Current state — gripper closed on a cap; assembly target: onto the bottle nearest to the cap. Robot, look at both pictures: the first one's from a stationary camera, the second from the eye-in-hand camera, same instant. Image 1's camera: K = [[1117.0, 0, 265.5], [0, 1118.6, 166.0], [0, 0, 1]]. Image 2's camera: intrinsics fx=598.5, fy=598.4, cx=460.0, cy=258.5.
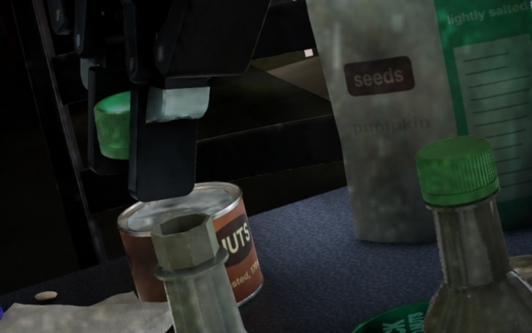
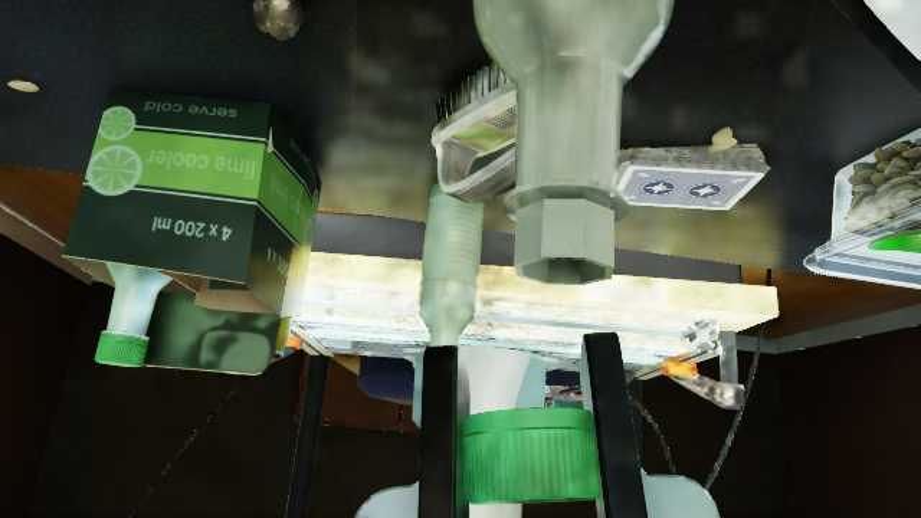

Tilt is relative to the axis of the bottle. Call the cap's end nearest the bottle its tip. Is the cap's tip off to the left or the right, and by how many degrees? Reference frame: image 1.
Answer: The left, 6°

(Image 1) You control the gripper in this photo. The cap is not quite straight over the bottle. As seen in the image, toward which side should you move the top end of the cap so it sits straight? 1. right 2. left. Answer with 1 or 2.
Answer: 2

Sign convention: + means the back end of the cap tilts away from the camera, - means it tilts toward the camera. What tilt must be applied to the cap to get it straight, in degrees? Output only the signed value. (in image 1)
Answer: +5

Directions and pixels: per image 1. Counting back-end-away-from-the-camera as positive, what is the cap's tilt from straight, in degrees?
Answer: -5 degrees

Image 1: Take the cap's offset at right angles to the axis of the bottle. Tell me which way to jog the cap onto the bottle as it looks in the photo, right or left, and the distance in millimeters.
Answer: Right, 6 millimeters

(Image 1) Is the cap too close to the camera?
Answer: No.

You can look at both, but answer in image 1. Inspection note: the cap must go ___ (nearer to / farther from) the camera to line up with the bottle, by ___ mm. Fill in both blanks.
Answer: Nearer to, 4 mm

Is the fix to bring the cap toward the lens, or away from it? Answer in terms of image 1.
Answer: Toward the lens, 4 mm.
